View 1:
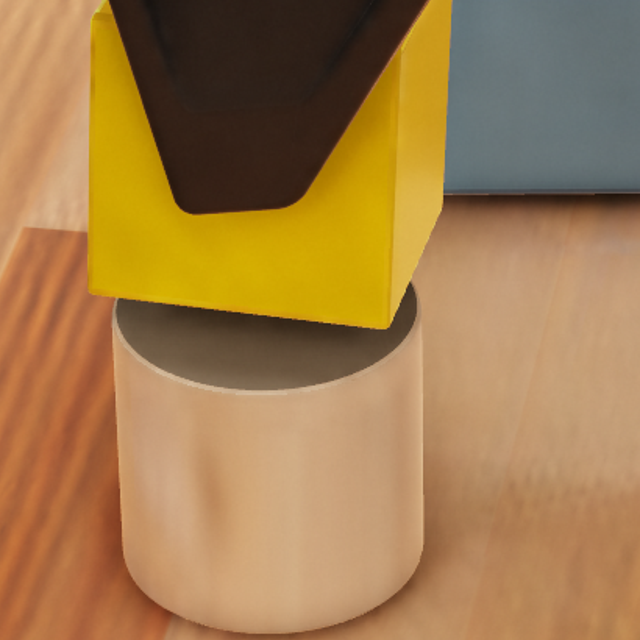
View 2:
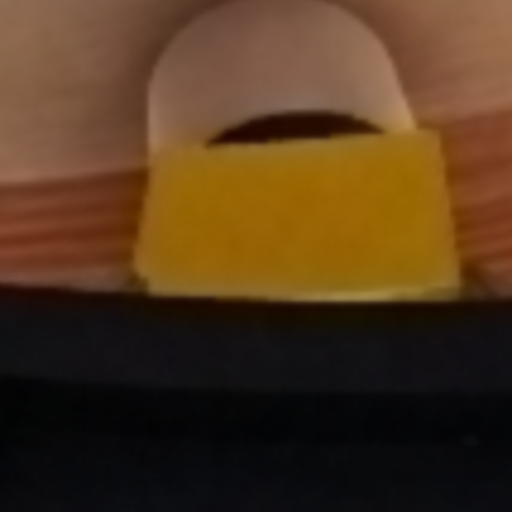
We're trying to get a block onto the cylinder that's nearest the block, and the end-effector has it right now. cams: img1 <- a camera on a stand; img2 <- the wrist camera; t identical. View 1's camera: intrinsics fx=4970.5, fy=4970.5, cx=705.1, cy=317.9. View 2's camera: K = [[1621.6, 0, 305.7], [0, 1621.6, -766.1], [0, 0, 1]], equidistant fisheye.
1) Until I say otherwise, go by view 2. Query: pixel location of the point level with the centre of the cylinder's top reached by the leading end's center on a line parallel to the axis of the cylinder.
(302, 222)

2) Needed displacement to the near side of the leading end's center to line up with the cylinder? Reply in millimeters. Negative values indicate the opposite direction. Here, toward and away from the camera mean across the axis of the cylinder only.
-0.4

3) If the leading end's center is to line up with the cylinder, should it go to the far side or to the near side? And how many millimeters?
far side, 0.4 mm

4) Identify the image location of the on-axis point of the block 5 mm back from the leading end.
(309, 280)

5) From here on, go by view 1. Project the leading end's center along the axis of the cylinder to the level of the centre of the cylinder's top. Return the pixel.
(270, 308)

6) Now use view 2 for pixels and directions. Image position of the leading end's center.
(309, 254)

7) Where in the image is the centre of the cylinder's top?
(299, 225)

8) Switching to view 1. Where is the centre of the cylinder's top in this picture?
(266, 305)

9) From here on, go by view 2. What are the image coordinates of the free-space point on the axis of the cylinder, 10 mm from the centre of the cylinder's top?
(309, 276)

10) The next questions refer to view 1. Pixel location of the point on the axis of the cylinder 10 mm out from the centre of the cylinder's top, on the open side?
(264, 219)

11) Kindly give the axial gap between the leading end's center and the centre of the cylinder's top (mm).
6.5 mm

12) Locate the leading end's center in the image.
(268, 252)

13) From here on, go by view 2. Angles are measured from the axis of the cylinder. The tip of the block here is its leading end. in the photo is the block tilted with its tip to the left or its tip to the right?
right

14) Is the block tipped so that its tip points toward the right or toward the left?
Its tip points toward the right.

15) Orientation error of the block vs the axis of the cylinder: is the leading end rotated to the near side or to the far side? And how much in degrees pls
far side, 2 degrees

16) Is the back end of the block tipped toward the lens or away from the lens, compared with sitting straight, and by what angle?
Toward the lens, 2°

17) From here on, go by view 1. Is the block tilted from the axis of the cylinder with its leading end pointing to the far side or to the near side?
near side
